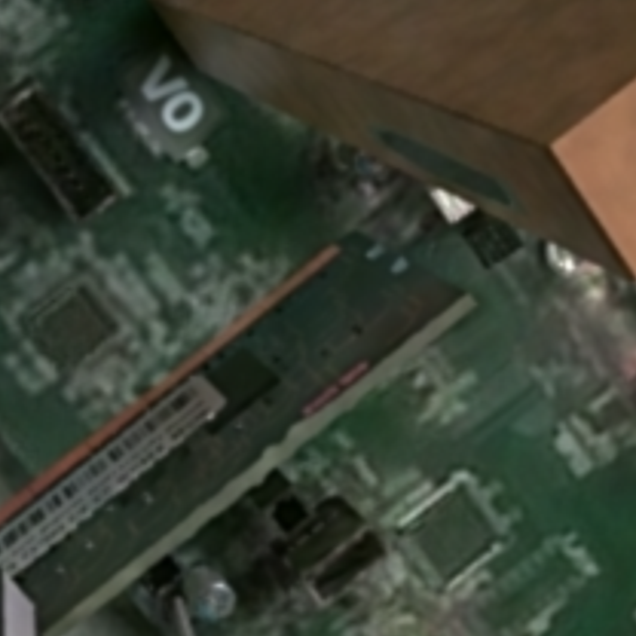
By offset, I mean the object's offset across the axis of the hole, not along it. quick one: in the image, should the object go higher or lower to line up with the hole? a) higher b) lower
a
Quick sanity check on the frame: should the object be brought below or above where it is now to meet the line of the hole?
Above
